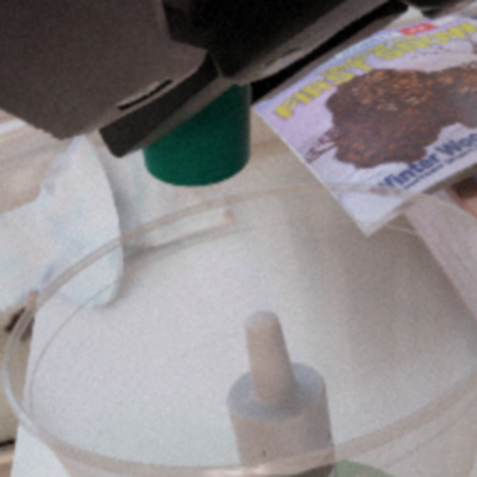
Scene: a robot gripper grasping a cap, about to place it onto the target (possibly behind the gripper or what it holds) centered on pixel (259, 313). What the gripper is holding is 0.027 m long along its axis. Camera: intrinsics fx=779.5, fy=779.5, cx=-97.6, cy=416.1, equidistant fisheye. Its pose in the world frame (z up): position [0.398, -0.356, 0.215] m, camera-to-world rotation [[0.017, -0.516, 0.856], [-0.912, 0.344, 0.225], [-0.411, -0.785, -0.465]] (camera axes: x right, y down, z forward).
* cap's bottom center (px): (198,158)
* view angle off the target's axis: 60°
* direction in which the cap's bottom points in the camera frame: [0.28, 0.67, 0.68]
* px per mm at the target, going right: 6.0
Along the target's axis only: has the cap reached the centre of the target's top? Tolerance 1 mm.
no
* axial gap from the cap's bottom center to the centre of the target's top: 26.4 mm
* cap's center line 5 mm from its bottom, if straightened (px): (189,128)
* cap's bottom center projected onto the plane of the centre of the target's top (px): (238,304)
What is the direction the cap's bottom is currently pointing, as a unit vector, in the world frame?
[0.24, 0.13, -0.96]
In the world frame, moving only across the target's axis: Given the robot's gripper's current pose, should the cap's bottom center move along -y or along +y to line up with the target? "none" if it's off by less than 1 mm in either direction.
-y
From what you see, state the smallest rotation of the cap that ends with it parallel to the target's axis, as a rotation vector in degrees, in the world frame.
[-7, 14, 0]
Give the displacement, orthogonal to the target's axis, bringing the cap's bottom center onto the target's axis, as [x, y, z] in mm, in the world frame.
[-5.1, -1.8, 0.0]
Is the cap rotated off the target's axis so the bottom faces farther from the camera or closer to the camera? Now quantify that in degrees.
farther, 12°
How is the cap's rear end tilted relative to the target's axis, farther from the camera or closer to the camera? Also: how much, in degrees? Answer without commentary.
closer, 12°
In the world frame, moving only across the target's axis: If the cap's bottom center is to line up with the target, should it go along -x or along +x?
-x
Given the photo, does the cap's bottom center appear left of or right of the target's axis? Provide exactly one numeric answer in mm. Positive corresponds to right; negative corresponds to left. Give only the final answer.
-3.1
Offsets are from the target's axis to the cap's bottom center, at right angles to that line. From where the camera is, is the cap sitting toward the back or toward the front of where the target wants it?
back
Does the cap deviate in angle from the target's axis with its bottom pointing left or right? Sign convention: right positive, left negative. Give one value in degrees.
-11
